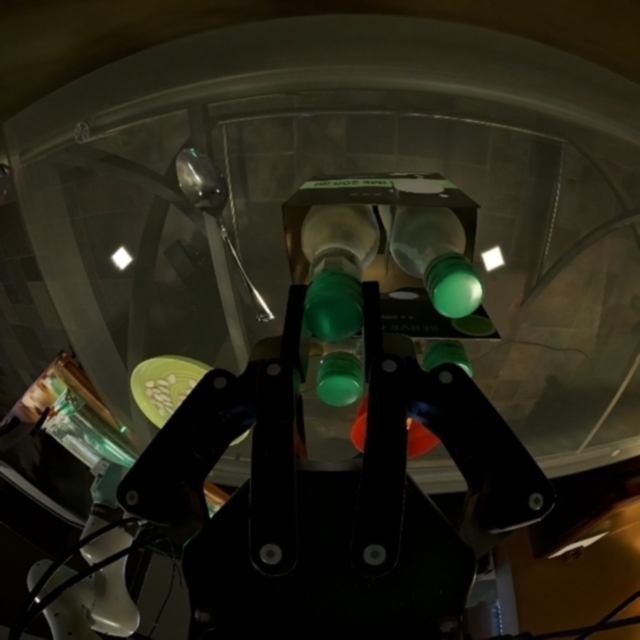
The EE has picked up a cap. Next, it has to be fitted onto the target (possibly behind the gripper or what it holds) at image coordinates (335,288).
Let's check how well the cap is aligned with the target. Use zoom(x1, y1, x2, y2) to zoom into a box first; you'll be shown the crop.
zoom(270, 240, 370, 340)
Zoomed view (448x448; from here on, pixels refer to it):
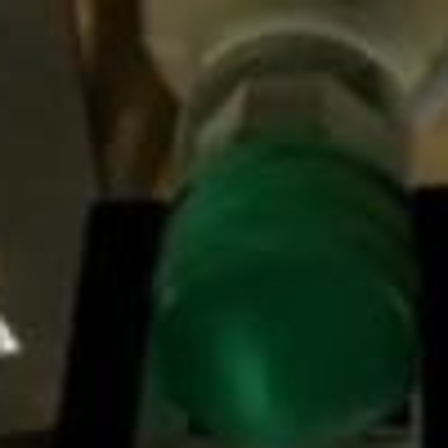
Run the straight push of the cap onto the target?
No. Tilt the cap's back end 4 degrees to the near side, pivoting on its leading end. Shift the cap 1.6 mm to the near side. Then guide it straight on.
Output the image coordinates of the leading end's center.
(295, 242)
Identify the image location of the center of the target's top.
(291, 219)
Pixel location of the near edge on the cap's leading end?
(304, 126)
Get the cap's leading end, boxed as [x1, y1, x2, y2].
[164, 127, 427, 347]
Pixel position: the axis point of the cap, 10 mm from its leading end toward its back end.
(291, 303)
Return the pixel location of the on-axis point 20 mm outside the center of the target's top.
(282, 331)
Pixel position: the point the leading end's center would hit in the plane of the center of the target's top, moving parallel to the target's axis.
(296, 234)
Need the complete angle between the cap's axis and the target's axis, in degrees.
4
